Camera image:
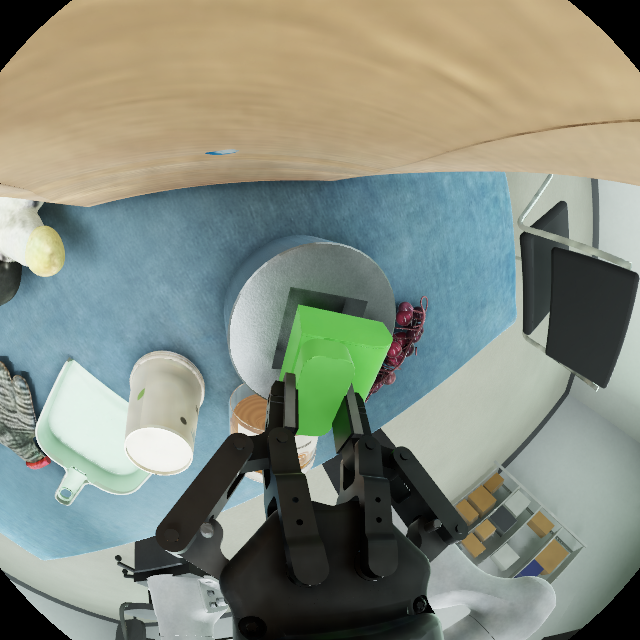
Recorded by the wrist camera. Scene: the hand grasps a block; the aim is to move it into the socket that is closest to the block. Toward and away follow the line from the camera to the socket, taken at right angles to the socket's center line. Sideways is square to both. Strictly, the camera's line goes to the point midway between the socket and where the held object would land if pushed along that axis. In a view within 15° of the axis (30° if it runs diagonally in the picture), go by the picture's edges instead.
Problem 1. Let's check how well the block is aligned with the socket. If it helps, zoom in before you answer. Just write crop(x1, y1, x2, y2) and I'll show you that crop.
crop(240, 280, 400, 440)
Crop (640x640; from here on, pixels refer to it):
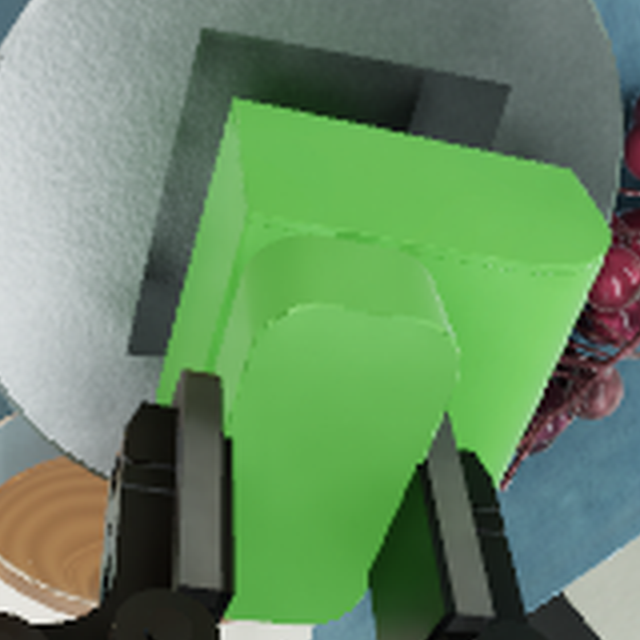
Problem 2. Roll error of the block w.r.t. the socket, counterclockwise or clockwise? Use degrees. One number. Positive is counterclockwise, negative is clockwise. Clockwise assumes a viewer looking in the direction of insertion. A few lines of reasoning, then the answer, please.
Across its leading end, its midline runs from [191, 256] to [512, 311]
Matched to the socket, that would run from [192, 253] to [511, 314]
So it's rolled about 1° counterclockwise
=> 1
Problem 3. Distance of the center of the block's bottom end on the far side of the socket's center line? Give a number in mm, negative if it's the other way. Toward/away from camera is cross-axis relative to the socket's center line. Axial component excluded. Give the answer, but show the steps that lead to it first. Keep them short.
Leading end at [358, 285], socket at [322, 218]
Gap along the axis ≈ 12.5 mm
Pushed straight in, it lands at [333, 255]
Its miss has a component of 35.4 px farther from the camera
Scale that way ≈ 4.47 px/mm
Offset = 35.4 / 4.47 = 7.9 mm
=> 7.9
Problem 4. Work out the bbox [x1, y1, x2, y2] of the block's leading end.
[156, 97, 571, 435]
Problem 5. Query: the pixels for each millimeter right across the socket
5.4
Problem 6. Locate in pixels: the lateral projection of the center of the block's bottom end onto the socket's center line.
[347, 247]
